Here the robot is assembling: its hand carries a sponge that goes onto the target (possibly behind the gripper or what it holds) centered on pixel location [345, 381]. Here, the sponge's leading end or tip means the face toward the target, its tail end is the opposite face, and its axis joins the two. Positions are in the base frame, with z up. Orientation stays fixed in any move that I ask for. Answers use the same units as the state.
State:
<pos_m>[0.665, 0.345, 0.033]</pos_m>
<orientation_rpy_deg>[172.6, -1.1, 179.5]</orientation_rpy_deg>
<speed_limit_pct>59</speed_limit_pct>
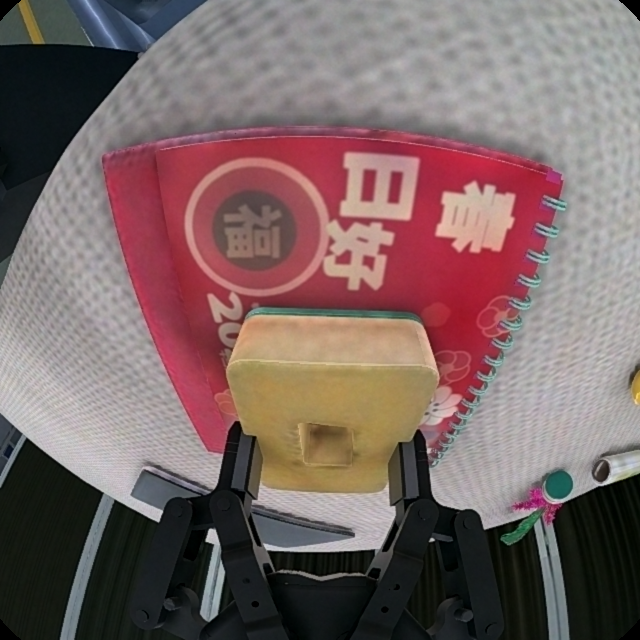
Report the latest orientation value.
[172.6, -1.1, 179.5]
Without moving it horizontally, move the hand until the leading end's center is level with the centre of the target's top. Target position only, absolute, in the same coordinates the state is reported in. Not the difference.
[0.665, 0.345, 0.030]
